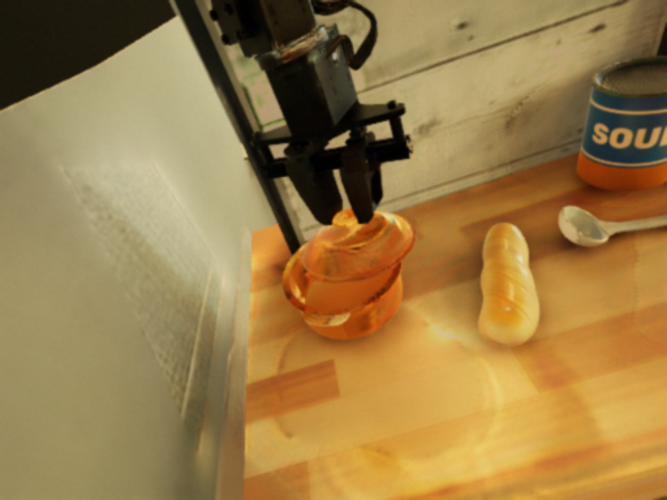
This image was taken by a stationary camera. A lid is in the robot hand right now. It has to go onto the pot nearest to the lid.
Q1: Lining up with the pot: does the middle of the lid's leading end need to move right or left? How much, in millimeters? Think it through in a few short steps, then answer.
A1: Lower end at (356, 245), pot at (340, 265)
Gap along the axis ≈ 13.4 mm
Pushed straight on, it lands at (360, 258)
Its miss has a component of 21.4 px right
Scale that way ≈ 1.37 px/mm
Offset = 21.4 / 1.37 = 15.6 mm
Answer: Left, 15.6 mm
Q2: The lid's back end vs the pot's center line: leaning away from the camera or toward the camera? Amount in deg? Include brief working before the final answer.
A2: If it were straight, the lid would be seen about 50° from end-on
It's seen about 59° from end-on
Its back end leans 59 - 50 = 9° away from the camera, so its lower end points toward the camera
Answer: Away, 9°
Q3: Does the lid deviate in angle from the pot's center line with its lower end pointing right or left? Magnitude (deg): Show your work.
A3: Lower end at (356, 245)
20 mm back along its center line: (348, 221)
If it were straight, that would be at (349, 223)
The difference has a component of 0.1 px left
At about 1.49 px/mm, that's 0.1 / 1.49 = 0.1 mm
Its back end leans asin(0.1 / 20) = 0° that way
Answer: 0°
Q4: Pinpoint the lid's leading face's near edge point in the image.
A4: (369, 278)
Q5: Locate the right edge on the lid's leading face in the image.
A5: (413, 225)
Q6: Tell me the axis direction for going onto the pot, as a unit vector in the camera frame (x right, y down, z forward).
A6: [0.27, 0.72, 0.64]
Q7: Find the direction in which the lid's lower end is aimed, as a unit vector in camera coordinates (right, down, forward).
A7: [0.30, 0.81, 0.51]
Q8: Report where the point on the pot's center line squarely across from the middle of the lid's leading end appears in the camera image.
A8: (335, 252)
